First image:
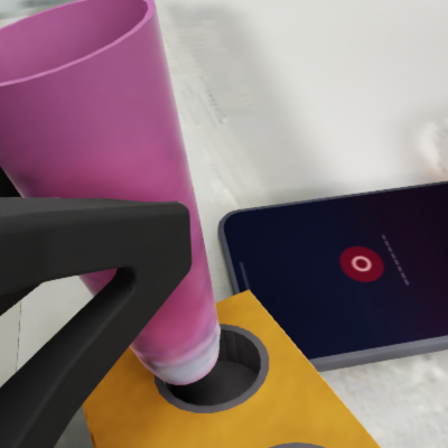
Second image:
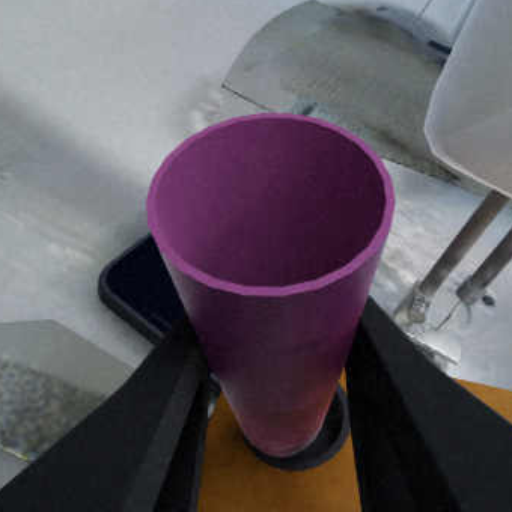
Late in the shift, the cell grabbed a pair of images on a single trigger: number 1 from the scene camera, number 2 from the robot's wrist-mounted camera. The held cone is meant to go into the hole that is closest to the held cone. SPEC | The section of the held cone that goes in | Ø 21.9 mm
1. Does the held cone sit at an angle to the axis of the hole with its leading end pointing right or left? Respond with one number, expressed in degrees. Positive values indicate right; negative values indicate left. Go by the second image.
-1
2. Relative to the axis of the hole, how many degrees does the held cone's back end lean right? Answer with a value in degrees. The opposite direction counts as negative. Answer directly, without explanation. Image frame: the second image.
1
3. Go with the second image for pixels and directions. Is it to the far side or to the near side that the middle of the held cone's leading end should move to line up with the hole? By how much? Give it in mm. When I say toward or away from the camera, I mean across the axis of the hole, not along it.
Far side, 4.4 mm
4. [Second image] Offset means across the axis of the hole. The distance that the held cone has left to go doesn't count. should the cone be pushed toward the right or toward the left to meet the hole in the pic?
toward the right
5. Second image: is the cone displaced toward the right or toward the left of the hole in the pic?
toward the left
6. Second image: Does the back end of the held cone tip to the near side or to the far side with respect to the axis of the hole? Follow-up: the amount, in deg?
Near side, 9°
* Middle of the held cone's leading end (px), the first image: (185, 355)
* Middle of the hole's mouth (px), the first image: (211, 364)
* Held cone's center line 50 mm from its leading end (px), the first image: (119, 200)
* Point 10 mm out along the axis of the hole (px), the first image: (205, 335)
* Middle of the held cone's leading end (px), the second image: (281, 420)
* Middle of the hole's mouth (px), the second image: (295, 413)
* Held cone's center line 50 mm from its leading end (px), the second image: (278, 315)
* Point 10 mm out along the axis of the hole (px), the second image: (294, 390)
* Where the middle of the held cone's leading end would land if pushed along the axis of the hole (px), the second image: (282, 430)
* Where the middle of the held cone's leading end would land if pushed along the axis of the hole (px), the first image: (188, 368)
